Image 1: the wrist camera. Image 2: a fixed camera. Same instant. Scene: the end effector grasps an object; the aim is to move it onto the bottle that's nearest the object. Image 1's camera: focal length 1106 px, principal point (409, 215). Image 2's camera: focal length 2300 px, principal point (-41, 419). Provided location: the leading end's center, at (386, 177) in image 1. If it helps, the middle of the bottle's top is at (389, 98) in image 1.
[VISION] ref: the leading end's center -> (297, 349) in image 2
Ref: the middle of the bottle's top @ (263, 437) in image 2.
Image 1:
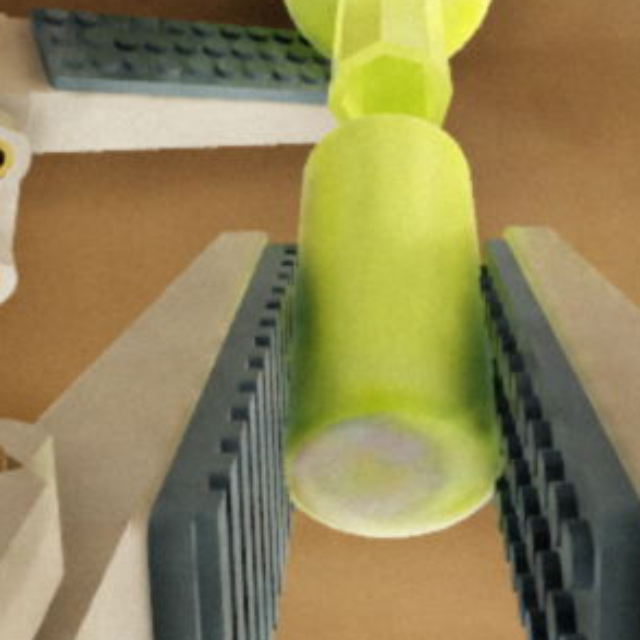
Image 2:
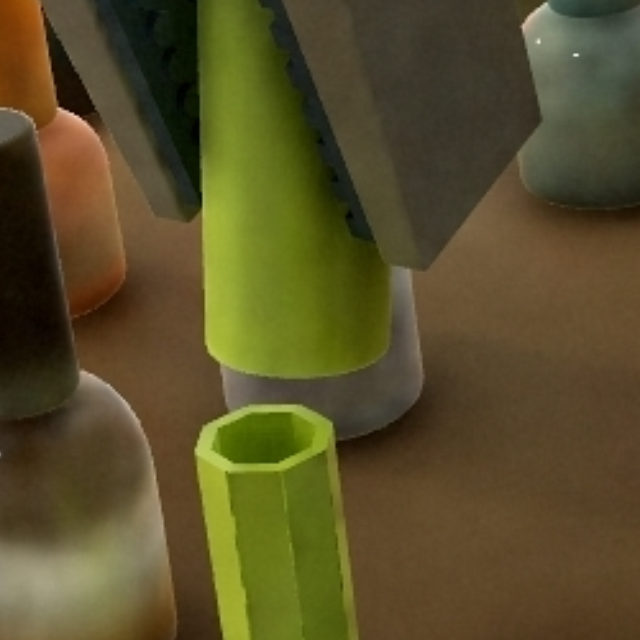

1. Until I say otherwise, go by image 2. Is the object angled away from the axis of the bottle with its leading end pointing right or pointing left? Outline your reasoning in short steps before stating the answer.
Leading end at (297, 349)
20 mm back along its center line: (296, 137)
If it were straight, that would be at (270, 149)
The difference has a component of 28.9 px right
At about 11.48 px/mm, that's 28.9 / 11.48 = 2.5 mm
Its back end leans asin(2.5 / 20) = 7° that way, so its leading end points left
=> Left

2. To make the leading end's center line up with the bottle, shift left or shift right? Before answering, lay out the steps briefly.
Leading end at (297, 349), bottle at (263, 437)
Gap along the axis ≈ 6.4 mm
Pushed straight on, it lands at (305, 409)
Its miss has a component of 46.1 px right
Scale that way ≈ 10.92 px/mm
Offset = 46.1 / 10.92 = 4.2 mm
=> Left

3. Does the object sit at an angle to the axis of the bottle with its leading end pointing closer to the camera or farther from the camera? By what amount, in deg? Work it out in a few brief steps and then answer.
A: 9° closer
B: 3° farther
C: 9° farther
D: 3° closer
If it were straight, the object would be seen about 62° from end-on
It's seen about 71° from end-on
Its back end leans 71 - 62 = 9° farther from the camera, so its leading end points closer to the camera
=> A

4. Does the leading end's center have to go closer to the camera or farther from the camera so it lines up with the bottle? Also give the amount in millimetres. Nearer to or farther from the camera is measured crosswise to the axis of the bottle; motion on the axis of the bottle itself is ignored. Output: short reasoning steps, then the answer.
Image 2: leading end at (297, 349), bottle at (263, 437)
Image 1: leading end at (386, 177), bottle at (389, 98)
Let g be the gap along the axis, d the offset away from image 2's camera, and s the offset to the right in image 2
s ≈ 4.2 mm
In image 2 it looks 7.5 mm out along the axis: 0.87 g + 0.5 d - 0.01 s = 7.5
In image 1 it looks -0.6 mm across the axis (right is positive): 0.65 d - 0.76 s = -0.6
Solving: g = 6.4 mm, d = 4.0 mm
=> Closer, 4.0 mm
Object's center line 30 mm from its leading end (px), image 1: (390, 408)
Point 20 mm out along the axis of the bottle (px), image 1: (392, 189)
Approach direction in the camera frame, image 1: [-0.03, -0.49, 0.87]
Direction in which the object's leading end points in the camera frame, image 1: [-0.03, -0.65, 0.76]
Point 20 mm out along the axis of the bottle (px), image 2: (234, 241)
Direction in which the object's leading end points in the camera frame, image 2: [0.06, 0.93, 0.36]
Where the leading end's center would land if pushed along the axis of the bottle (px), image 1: (386, 149)
